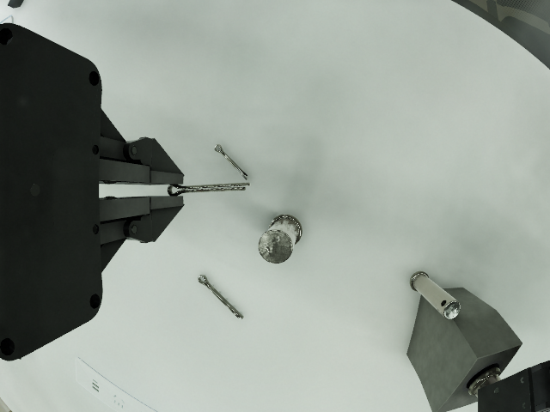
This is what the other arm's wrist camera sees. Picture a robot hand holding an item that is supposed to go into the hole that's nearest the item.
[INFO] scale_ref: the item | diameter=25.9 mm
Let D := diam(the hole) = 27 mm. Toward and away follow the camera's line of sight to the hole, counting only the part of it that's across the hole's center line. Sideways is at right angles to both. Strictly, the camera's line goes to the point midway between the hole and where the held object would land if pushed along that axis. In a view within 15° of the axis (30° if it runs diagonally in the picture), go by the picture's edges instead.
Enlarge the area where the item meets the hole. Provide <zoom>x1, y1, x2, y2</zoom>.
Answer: <zoom>440, 312, 540, 412</zoom>
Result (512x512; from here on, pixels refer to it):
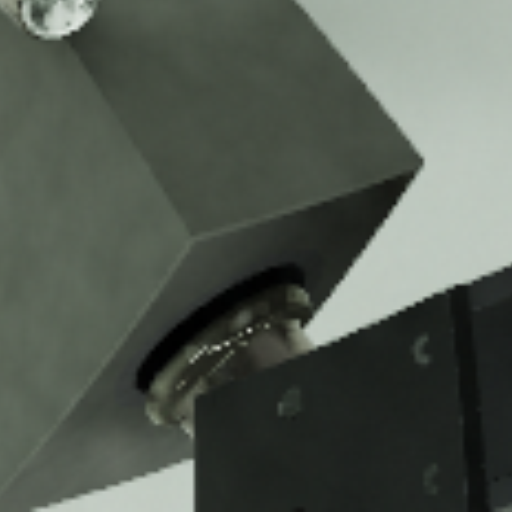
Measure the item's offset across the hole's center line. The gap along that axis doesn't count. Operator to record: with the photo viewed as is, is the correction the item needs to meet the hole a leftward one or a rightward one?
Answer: Rightward
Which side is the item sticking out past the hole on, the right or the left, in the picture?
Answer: left
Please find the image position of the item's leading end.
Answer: (221, 345)
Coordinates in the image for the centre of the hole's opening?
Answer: (221, 332)
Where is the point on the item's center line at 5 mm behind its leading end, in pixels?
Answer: (238, 371)
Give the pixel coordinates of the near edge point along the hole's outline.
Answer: (205, 302)
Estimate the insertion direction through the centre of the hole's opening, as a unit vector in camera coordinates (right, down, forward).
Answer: [0.04, -0.34, 0.94]
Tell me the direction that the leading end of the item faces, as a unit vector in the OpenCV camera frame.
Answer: [-0.04, -0.33, 0.94]
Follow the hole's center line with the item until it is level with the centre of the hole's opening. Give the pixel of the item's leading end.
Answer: (216, 337)
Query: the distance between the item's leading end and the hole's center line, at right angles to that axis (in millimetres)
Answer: 1
